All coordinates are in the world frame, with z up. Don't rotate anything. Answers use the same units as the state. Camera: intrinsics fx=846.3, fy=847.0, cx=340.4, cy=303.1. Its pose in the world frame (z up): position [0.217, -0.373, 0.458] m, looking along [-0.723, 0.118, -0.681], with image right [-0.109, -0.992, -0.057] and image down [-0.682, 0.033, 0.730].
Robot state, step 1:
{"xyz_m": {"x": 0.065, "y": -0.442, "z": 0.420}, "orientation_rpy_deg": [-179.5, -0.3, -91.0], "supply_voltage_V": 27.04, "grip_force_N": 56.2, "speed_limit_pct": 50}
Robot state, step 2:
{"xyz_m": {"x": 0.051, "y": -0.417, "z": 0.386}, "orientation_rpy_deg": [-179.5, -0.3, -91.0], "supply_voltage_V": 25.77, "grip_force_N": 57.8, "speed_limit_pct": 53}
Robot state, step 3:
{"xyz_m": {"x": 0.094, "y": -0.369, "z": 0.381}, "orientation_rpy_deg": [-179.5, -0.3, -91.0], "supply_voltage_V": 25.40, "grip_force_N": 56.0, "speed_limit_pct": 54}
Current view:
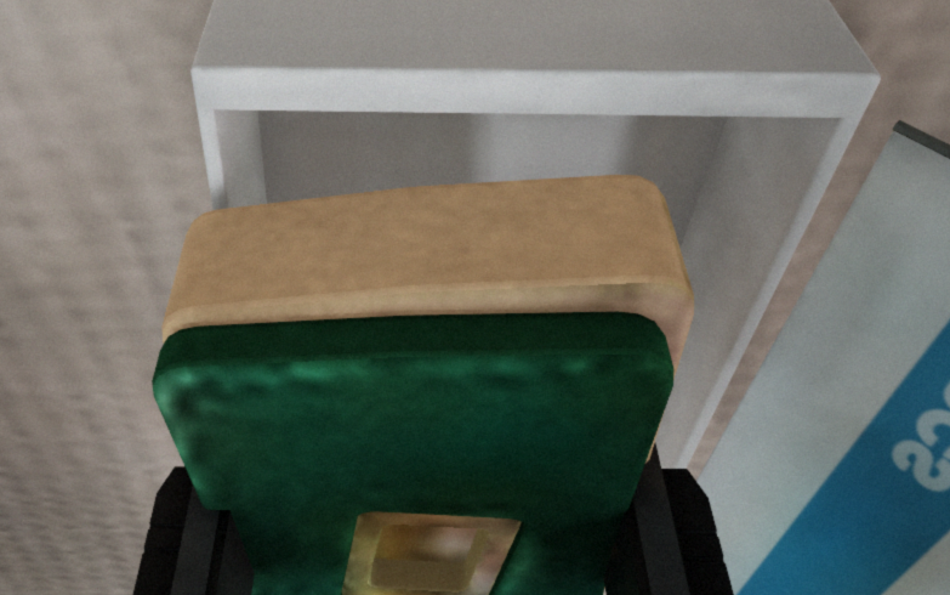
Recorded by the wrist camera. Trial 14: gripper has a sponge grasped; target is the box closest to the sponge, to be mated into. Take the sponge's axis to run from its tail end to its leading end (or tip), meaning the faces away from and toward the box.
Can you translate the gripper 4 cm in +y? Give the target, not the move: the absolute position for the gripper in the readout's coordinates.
{"x": 0.094, "y": -0.329, "z": 0.381}

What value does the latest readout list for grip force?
56.0 N
